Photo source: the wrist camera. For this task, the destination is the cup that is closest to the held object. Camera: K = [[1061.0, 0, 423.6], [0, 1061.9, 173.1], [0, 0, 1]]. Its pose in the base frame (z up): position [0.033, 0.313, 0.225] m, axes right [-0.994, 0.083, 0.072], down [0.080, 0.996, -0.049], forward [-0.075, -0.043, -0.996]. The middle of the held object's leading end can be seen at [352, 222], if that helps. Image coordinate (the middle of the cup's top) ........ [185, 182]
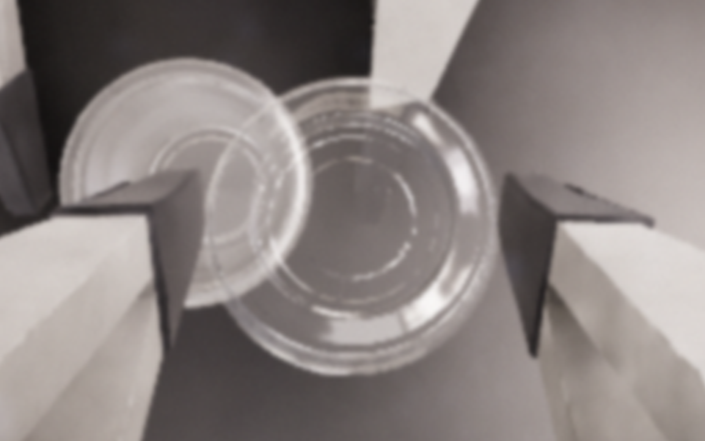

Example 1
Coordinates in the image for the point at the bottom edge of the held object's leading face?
[352, 376]

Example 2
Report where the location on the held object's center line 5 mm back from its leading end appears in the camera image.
[352, 216]

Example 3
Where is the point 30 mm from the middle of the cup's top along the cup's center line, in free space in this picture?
[155, 173]

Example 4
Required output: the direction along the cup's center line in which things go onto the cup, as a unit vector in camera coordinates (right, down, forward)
[-0.07, 0.05, 1.00]

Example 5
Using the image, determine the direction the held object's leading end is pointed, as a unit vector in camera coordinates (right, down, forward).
[-0.07, 0.23, 0.97]

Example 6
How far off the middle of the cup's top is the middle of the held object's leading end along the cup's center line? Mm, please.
Unclear from nearly end-on: roughly 3 to 23 mm. A look from the side would settle it.

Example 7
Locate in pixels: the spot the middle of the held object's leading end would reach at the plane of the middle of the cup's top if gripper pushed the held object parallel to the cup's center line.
[352, 222]

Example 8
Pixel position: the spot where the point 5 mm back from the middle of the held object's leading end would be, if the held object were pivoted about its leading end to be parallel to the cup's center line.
[352, 222]

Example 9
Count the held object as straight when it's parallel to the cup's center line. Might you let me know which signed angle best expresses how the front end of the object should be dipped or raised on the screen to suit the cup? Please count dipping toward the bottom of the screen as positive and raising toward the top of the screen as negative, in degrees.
-10°

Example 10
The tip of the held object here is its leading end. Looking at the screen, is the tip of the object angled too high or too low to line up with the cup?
Too low

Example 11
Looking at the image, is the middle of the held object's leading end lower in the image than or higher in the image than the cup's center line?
Lower

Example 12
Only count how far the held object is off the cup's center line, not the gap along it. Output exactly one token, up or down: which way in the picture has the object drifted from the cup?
down

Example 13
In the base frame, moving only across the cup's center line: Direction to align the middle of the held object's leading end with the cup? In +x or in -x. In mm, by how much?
29 mm +x

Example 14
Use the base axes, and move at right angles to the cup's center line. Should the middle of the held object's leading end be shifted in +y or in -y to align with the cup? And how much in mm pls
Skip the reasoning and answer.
10 mm -y

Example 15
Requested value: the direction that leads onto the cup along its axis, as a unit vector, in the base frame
[0.00, 0.00, -1.00]

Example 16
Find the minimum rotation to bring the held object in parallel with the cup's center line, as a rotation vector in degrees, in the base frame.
[-10, 1, 0]

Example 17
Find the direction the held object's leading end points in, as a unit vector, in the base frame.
[0.01, 0.18, -0.98]
